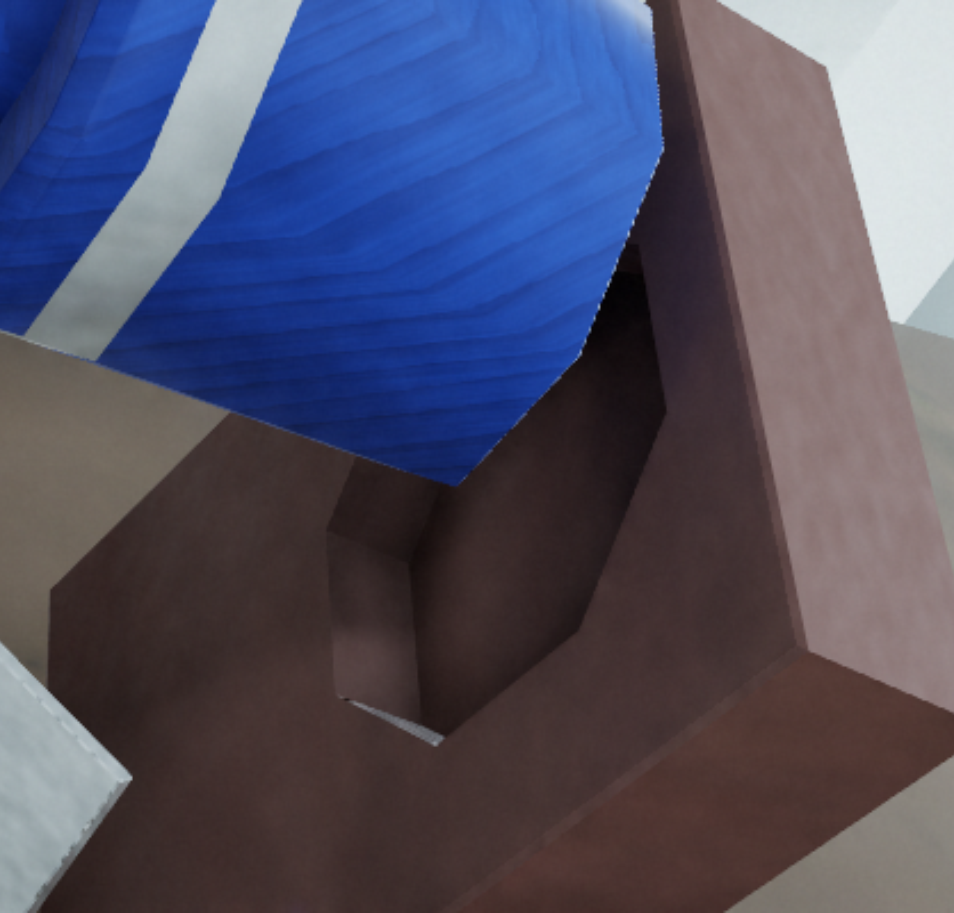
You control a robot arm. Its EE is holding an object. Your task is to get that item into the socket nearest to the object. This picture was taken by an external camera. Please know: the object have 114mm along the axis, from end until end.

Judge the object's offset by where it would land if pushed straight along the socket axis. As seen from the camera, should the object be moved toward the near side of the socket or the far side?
far

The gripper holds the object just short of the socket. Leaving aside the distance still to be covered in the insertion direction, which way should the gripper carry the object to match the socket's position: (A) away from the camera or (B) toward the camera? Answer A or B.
A

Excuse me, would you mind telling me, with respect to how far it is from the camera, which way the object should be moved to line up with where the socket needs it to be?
Farther from the camera

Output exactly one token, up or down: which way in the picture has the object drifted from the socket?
up

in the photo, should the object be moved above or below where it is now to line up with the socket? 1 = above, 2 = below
2

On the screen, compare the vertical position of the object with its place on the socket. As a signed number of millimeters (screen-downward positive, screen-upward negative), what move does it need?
+27 mm

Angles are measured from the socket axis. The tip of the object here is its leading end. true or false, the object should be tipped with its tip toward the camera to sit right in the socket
false

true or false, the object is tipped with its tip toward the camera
true

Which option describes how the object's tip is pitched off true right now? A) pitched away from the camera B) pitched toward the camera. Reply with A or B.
B
